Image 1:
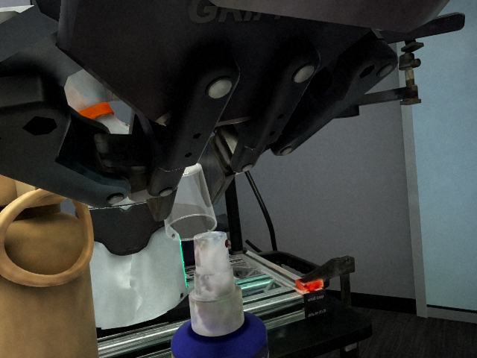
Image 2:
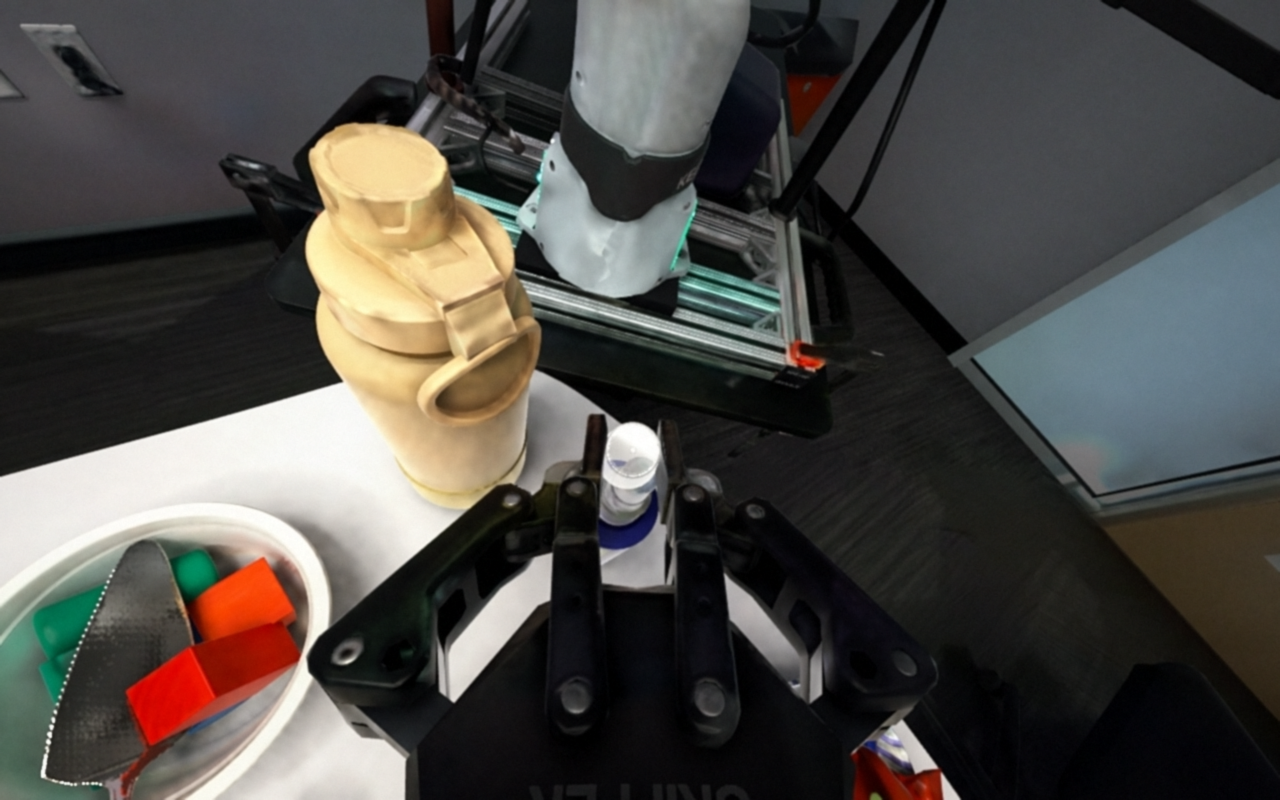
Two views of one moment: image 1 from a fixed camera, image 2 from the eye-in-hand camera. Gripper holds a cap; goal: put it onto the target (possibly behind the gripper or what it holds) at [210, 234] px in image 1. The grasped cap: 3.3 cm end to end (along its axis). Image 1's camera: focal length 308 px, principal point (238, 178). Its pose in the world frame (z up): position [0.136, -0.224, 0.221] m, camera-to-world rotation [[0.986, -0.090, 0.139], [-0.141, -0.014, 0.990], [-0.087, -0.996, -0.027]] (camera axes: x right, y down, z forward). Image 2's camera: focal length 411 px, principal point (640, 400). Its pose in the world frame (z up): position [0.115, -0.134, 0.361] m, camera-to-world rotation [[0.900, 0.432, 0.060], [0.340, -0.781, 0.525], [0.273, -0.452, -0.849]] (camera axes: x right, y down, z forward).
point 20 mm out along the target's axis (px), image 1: (206, 196)
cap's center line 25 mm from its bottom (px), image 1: (183, 183)
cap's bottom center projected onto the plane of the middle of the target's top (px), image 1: (192, 235)
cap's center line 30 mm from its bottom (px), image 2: (632, 450)
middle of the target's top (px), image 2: (641, 474)
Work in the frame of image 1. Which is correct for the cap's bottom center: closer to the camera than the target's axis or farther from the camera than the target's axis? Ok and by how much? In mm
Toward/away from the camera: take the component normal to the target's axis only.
farther, 2.6 mm
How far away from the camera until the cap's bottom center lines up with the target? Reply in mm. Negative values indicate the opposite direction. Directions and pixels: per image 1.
-2.6
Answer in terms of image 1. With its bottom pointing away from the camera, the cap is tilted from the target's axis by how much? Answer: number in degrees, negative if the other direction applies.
18
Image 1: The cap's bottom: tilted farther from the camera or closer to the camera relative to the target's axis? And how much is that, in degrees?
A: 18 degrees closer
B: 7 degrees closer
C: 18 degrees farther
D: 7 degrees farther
C
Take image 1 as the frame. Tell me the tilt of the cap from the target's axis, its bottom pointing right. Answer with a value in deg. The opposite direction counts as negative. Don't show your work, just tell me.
4
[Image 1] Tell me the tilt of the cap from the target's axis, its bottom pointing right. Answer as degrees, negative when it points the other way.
4
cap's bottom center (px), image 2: (627, 457)
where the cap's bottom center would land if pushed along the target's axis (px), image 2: (625, 460)
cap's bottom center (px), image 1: (191, 227)
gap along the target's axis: 4.6 mm
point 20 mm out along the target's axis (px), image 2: (655, 460)
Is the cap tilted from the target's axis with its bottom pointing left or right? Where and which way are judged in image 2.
right
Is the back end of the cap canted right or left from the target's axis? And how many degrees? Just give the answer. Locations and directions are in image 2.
left, 10 degrees
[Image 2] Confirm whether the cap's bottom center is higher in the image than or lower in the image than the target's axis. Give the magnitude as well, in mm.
higher, 5.7 mm
